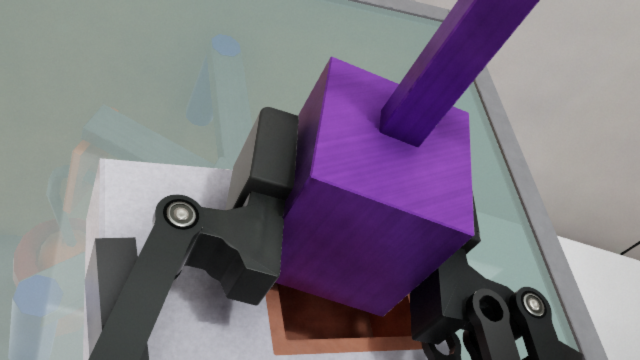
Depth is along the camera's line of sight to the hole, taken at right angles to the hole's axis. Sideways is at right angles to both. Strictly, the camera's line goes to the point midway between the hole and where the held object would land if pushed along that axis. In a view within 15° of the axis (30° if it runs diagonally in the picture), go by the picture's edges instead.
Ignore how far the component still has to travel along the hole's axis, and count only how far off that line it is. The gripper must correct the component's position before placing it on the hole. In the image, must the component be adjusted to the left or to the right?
To the right

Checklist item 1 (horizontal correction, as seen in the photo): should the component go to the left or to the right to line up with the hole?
Right

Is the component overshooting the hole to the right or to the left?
left

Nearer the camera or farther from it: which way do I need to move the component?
Nearer the camera.

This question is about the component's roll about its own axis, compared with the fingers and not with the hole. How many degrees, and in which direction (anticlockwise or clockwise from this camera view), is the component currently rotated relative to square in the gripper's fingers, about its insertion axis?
5°, clockwise

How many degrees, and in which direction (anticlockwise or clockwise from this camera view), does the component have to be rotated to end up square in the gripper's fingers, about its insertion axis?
5°, anticlockwise

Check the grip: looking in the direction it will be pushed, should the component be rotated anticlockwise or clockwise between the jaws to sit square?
It should be rotated anticlockwise between the jaws.

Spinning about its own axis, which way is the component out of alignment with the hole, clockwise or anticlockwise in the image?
It's out clockwise.
